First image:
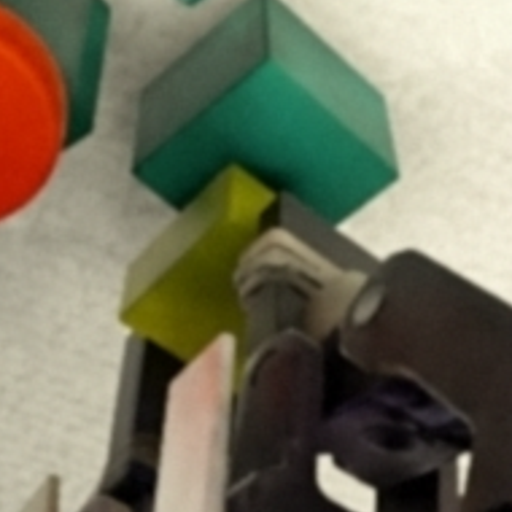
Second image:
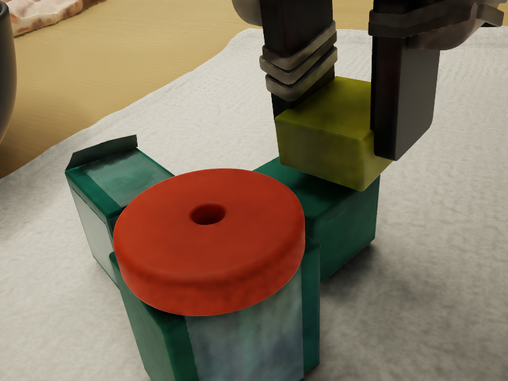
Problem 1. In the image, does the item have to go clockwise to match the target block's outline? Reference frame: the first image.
Yes.
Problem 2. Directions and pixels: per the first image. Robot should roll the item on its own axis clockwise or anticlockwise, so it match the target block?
clockwise
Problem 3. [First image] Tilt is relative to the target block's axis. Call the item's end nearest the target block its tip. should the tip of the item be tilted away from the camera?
no
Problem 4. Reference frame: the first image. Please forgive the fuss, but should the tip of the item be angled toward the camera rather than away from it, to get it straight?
Yes
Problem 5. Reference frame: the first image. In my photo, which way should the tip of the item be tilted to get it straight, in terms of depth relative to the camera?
Toward the camera
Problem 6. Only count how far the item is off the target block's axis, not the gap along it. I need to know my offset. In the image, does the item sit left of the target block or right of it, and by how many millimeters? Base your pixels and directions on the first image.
Left of it, 3.3 mm
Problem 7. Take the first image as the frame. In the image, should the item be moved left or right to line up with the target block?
Right
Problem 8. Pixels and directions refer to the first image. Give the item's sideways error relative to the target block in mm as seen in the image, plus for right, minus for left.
-3.3 mm
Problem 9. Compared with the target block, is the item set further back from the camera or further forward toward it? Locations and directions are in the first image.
Further back
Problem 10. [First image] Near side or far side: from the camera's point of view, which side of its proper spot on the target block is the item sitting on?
Far side
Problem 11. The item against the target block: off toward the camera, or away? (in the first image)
away
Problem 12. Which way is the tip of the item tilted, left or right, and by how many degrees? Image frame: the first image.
Right, 3 degrees
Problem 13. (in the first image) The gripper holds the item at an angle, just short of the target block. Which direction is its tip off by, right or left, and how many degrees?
Right, 3 degrees
